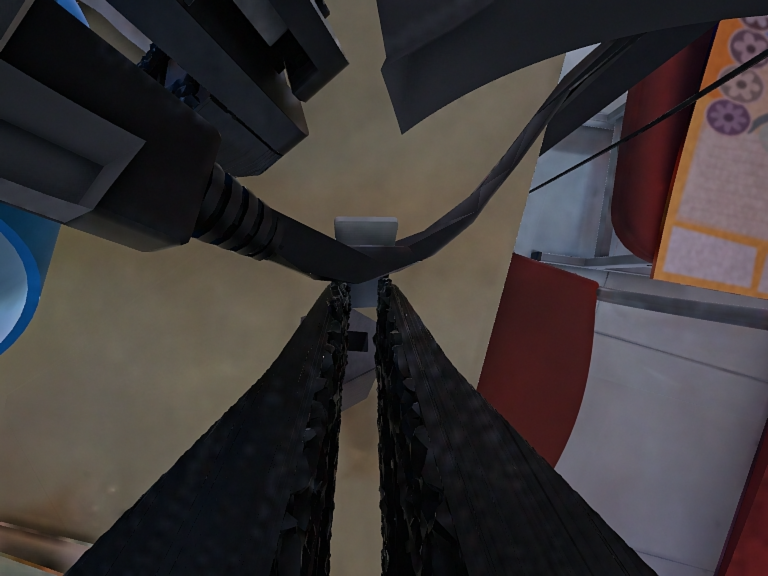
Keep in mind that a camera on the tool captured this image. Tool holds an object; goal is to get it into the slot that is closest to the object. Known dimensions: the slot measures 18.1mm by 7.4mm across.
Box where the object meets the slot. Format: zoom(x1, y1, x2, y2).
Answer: zoom(240, 110, 480, 350)
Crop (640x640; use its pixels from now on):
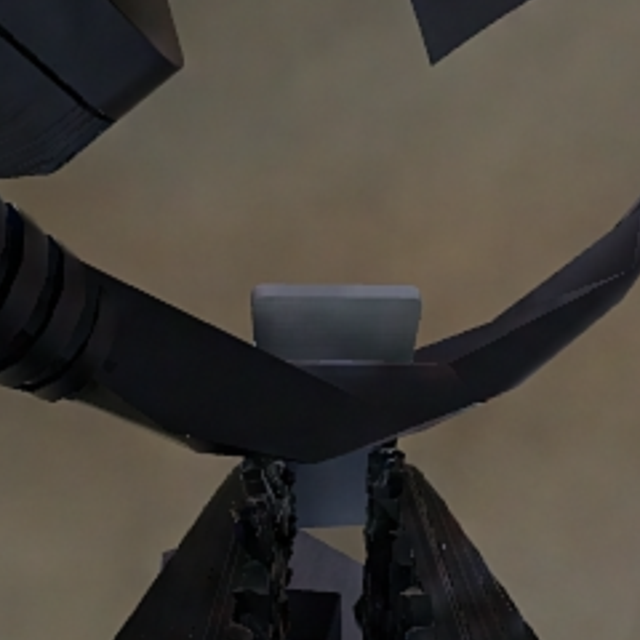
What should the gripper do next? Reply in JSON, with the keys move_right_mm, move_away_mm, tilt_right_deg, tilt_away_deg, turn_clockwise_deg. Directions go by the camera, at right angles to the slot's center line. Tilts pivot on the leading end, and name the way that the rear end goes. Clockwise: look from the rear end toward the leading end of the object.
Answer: {"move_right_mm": -4.1, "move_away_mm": -0.8, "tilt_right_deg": 6, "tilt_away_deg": 6, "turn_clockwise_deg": 5}
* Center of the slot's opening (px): (267, 613)
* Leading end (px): (324, 522)
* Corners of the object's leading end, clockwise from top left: (266, 519), (380, 514), (381, 525), (267, 531)
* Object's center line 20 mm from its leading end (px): (333, 393)
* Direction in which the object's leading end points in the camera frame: [-0.10, 0.58, 0.81]
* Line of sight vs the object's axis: 32°
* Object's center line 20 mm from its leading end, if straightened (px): (360, 381)
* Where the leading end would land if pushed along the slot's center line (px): (301, 614)
